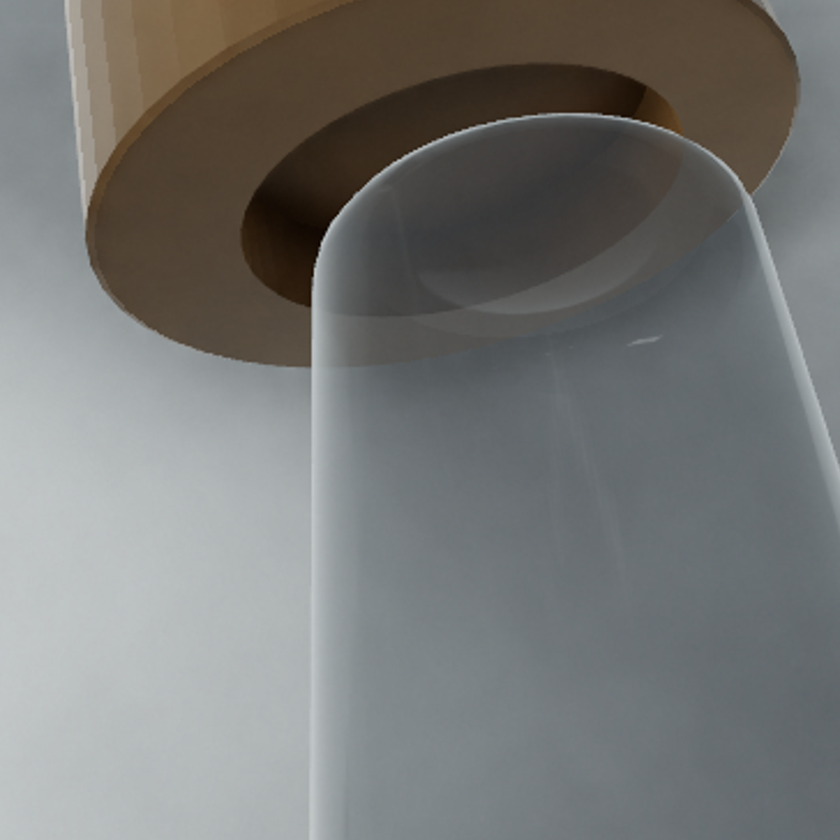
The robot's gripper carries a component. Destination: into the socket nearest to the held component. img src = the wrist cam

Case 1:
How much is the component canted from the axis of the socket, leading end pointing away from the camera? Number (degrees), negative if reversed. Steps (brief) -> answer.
If it were straight, the component would be seen about 63° from end-on
It's seen about 54° from end-on
Its rear end leans 63 - 54 = 9° nearer to the camera, so its leading end points further from the camera
Answer: 9
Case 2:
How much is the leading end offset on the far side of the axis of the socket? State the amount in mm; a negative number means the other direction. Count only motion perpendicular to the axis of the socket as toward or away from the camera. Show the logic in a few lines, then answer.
Leading end at (538, 244), socket at (474, 206)
Gap along the axis ≈ 6.4 mm
Pushed straight in, it lands at (526, 206)
Its miss has a component of 15.2 px further from the camera
Scale that way ≈ 3.45 px/mm
Offset = 15.2 / 3.45 = 4.4 mm
Answer: 4.4
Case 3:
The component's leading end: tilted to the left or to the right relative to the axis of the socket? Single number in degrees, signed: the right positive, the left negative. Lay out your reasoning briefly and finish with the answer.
Leading end at (538, 244)
50 mm back along its center line: (593, 591)
If it were straight, that would be at (649, 593)
The difference has a component of 53.1 px to the left
At about 8.52 px/mm, that's 53.1 / 8.52 = 6.2 mm
Its rear end leans asin(6.2 / 50) = 7° that way, so its leading end points to the right
Answer: 7
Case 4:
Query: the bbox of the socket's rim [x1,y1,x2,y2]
[240, 63, 684, 316]
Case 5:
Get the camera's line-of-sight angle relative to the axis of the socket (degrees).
60
